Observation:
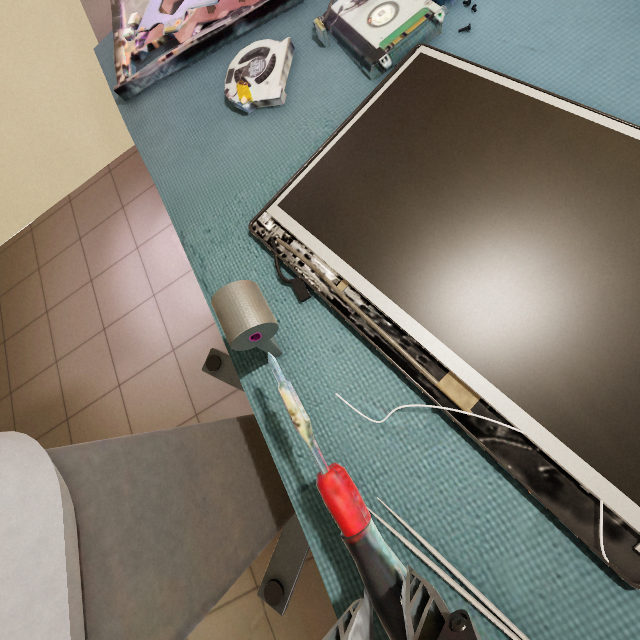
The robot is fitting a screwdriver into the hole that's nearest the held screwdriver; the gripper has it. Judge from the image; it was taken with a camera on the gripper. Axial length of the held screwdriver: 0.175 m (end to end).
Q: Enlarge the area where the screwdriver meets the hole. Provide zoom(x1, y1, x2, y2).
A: zoom(220, 290, 320, 390)
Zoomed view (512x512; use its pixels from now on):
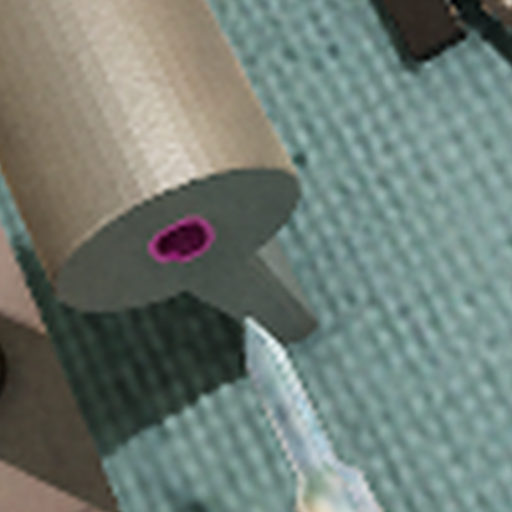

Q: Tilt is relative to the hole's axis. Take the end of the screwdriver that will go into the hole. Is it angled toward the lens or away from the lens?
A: Toward the lens

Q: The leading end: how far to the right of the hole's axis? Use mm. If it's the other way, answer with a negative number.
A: 2.4

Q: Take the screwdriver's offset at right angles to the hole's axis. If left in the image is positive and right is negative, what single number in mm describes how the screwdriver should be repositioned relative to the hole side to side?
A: +2.4 mm

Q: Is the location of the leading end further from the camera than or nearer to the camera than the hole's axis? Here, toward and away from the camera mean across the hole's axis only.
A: Further
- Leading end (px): (244, 320)
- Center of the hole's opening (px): (183, 241)
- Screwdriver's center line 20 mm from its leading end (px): (330, 469)
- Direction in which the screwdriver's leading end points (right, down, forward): [-0.53, -0.82, 0.22]

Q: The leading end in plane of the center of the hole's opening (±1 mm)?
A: No
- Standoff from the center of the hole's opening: 10.7 mm
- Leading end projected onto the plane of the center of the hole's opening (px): (207, 243)
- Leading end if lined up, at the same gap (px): (221, 320)
